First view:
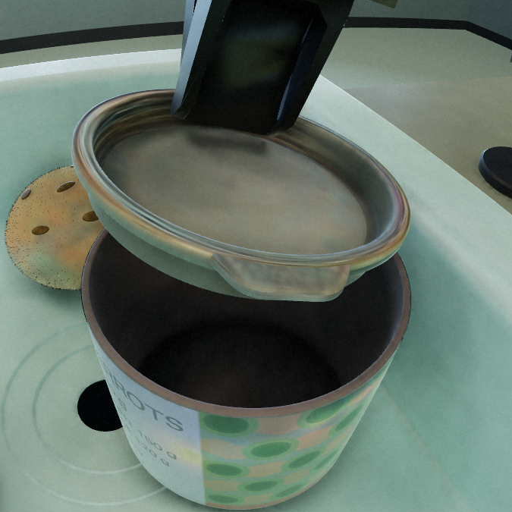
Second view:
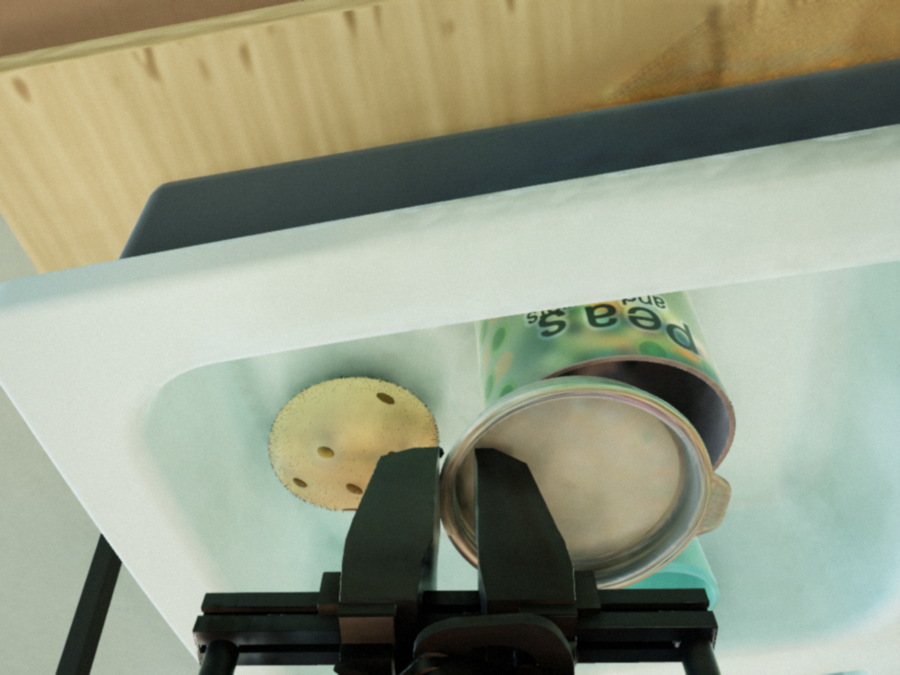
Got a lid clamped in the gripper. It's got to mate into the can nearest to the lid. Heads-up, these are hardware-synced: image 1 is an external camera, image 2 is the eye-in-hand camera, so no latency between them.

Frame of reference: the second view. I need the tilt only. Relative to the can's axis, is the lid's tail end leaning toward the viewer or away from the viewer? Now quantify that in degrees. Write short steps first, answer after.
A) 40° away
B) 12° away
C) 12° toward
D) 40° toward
If it were straight, the lid would be seen about 52° from end-on
It's seen about 40° from end-on
Its tail end leans 52 - 40 = 12° toward the viewer, so its leading end points away from the viewer
=> C

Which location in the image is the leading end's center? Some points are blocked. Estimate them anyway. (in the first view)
(237, 194)

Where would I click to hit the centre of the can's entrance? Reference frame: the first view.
(248, 266)

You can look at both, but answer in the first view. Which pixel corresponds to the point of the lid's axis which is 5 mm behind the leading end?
(243, 172)

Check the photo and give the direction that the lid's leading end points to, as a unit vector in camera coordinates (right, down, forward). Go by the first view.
[-0.25, 0.88, 0.41]

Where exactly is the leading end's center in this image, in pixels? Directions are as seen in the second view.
(570, 475)

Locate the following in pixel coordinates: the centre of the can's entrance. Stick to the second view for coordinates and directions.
(610, 446)

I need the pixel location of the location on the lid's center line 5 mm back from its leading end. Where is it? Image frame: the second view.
(572, 488)

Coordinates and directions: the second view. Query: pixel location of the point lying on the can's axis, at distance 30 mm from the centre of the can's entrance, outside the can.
(633, 547)

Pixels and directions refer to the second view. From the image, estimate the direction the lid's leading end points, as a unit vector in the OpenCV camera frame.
[0.00, -0.50, 0.87]

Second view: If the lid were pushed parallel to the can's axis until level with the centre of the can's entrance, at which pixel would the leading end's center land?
(565, 448)

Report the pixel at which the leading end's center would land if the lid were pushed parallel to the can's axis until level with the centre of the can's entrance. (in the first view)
(235, 228)

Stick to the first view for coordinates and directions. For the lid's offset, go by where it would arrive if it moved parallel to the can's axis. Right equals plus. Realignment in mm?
2.9 mm

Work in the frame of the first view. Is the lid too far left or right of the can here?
left

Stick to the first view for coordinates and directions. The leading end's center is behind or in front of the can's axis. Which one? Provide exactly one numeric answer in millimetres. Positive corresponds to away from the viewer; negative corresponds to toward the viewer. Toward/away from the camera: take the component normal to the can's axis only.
11.1
